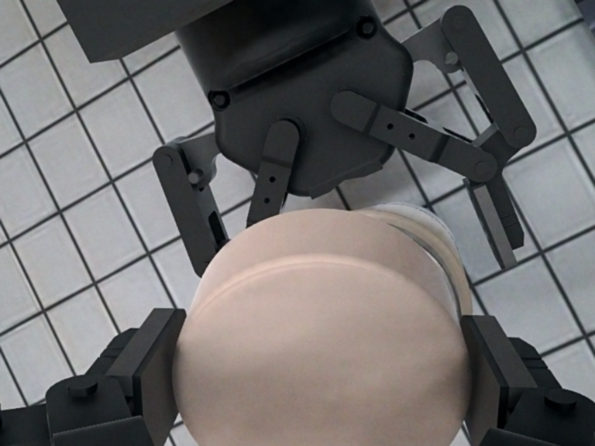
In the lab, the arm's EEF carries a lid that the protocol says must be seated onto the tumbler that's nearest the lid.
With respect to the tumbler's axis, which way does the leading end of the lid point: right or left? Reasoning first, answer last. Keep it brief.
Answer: Leading end at x=322, y=327
20 mm back along its center line: x=320, y=377
If it were straight, that would be at x=306, y=345
The difference has a component of 13.2 px right
At about 4.54 px/mm, that's 13.2 / 4.54 = 2.9 mm
Its tail end leans asin(2.9 / 20) = 8° that way, so its leading end points left
Answer: Left

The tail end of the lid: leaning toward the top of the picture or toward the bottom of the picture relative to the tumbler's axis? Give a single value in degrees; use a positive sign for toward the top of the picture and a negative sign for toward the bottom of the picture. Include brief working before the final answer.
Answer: Leading end at x=322, y=327
20 mm back along its center line: x=320, y=377
If it were straight, that would be at x=306, y=345
The difference has a component of 33.1 px toward the bottom of the picture
At about 4.56 px/mm, that's 33.1 / 4.56 = 7.3 mm
Its tail end leans asin(7.3 / 20) = 21° that way, so its leading end points toward the top of the picture
Answer: -21

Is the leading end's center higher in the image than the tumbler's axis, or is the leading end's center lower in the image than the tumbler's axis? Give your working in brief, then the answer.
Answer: Leading end at x=322, y=327, tumbler at x=360, y=323
Gap along the axis ≈ 27.4 mm
Pushed straight on, it lands at x=339, y=307
Its miss has a component of 14.8 px toward the top of the picture
Scale that way ≈ 3.49 px/mm
Offset = 14.8 / 3.49 = 4.2 mm
Answer: Higher
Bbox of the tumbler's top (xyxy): [263, 224, 462, 421]
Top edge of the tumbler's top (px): x=360, y=223
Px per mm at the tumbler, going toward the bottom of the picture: 3.5
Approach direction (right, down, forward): [0.21, -0.05, 0.98]
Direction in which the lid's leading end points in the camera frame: [0.05, -0.41, 0.91]
